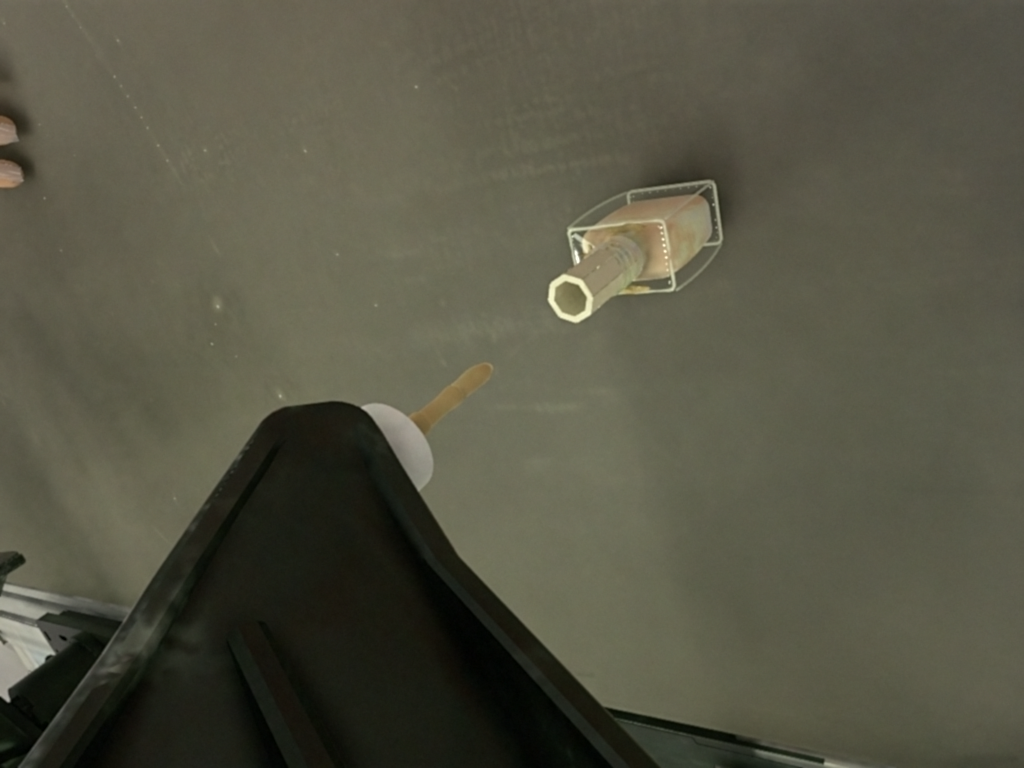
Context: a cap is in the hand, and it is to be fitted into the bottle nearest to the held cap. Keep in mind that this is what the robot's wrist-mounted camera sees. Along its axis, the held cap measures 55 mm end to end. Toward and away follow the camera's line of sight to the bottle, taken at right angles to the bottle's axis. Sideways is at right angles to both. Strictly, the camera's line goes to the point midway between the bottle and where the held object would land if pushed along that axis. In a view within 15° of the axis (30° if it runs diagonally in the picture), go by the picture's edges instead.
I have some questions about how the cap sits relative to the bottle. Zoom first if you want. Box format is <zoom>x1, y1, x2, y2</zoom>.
<zoom>320, 200, 690, 570</zoom>
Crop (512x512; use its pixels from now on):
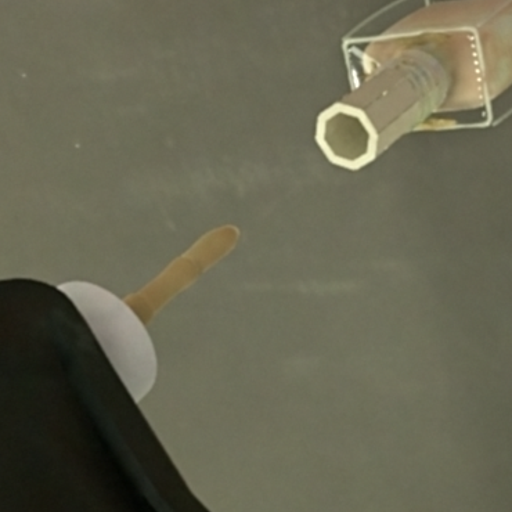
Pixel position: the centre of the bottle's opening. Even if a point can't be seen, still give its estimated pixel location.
(346, 136)
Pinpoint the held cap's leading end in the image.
(231, 231)
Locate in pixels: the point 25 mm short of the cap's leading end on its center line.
(111, 331)
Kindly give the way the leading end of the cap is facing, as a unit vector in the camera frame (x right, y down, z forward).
[0.50, -0.46, 0.74]
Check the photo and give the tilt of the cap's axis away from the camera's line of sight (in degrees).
43°
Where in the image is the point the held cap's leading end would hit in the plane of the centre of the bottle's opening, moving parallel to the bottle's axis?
(366, 123)
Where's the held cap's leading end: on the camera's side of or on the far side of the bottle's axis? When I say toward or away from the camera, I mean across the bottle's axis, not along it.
Camera's side
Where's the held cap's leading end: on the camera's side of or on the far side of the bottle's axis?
Camera's side
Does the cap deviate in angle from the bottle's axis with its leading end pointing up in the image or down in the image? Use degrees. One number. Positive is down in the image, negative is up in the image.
-1
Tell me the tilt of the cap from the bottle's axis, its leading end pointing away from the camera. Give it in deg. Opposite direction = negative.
0
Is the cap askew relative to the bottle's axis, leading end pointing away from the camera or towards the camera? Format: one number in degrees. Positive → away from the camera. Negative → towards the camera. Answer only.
0
